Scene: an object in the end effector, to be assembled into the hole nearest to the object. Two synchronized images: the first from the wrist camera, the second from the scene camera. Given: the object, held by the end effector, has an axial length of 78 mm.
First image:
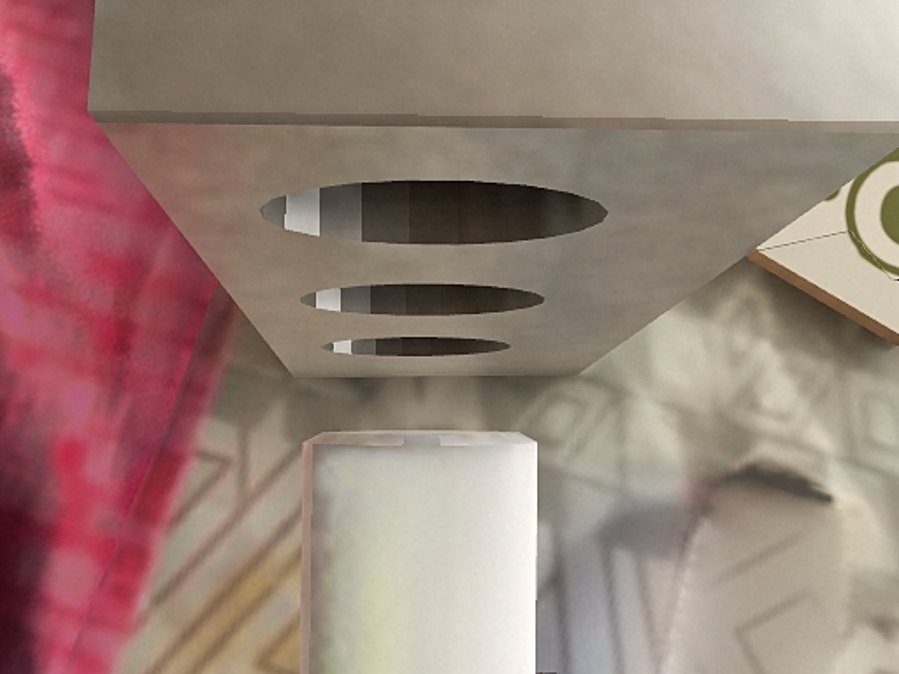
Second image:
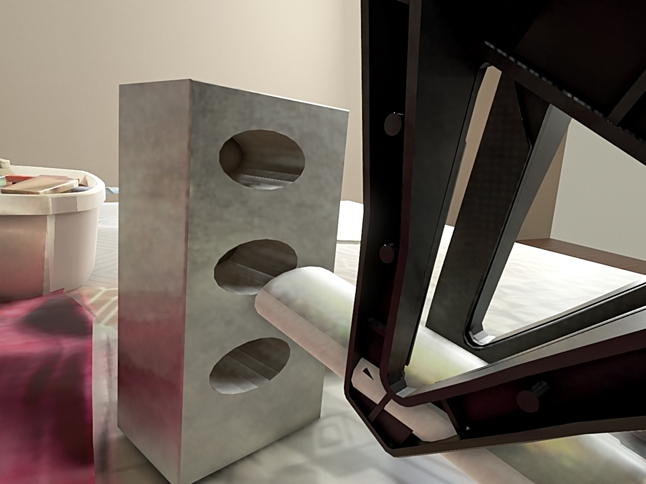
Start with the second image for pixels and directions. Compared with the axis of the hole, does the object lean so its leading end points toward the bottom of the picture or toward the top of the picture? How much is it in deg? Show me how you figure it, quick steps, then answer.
Leading end at (295, 290)
50 mm back along its center line: (493, 422)
If it were straight, that would be at (509, 371)
The difference has a component of 54.3 px toward the bottom of the picture
At about 6.29 px/mm, that's 54.3 / 6.29 = 8.6 mm
Its rear end leans asin(8.6 / 50) = 10° that way, so its leading end points toward the top of the picture
Final answer: 10° up
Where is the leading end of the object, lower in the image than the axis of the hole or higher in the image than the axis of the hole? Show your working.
Leading end at (295, 290), hole at (259, 266)
Gap along the axis ≈ 13.8 mm
Pushed straight in, it lands at (257, 276)
Its miss has a component of 9.3 px toward the bottom of the picture
Scale that way ≈ 4.01 px/mm
Offset = 9.3 / 4.01 = 2.3 mm
Final answer: lower
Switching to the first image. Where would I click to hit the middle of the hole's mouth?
(423, 300)
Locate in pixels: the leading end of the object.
(421, 430)
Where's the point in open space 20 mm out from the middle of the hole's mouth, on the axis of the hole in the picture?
(426, 488)
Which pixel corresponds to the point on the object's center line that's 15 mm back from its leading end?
(420, 569)
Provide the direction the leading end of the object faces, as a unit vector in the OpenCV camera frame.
[0.01, -1.00, 0.02]
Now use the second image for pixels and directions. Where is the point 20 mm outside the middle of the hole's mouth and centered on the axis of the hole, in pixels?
(316, 287)
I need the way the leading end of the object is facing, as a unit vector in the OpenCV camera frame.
[-0.68, -0.36, 0.63]
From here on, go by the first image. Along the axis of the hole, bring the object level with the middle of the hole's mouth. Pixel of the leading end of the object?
(420, 306)
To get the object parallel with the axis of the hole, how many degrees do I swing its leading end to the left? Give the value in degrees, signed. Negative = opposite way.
1
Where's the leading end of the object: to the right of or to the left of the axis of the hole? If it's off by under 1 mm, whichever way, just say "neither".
neither
